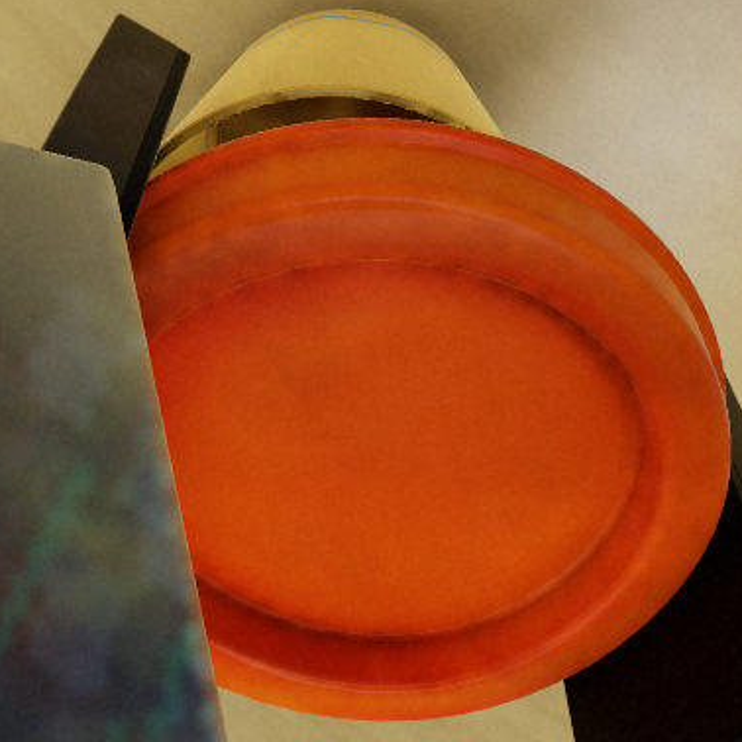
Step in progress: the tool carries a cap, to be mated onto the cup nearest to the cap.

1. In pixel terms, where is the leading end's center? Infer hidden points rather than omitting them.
(374, 425)

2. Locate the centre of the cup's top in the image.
(339, 331)

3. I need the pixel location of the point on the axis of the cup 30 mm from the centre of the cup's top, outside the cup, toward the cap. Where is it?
(358, 542)

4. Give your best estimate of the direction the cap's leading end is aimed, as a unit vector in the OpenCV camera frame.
[-0.02, -0.50, 0.86]

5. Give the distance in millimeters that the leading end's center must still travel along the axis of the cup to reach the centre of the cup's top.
16 mm

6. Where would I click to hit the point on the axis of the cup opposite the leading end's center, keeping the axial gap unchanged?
(347, 427)

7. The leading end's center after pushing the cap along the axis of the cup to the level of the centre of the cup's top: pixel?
(361, 329)

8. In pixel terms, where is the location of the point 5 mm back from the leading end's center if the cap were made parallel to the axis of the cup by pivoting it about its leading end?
(379, 462)

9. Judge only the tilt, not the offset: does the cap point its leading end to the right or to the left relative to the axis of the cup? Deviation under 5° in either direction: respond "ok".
ok

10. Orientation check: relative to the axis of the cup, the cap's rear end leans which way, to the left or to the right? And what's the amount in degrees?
3° left

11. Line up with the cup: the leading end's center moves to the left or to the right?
Left

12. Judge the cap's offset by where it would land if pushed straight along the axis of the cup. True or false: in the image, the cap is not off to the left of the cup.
True

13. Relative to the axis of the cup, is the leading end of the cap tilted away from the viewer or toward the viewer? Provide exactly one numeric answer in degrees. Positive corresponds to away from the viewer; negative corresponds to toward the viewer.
-12

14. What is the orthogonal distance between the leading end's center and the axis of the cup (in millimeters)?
2
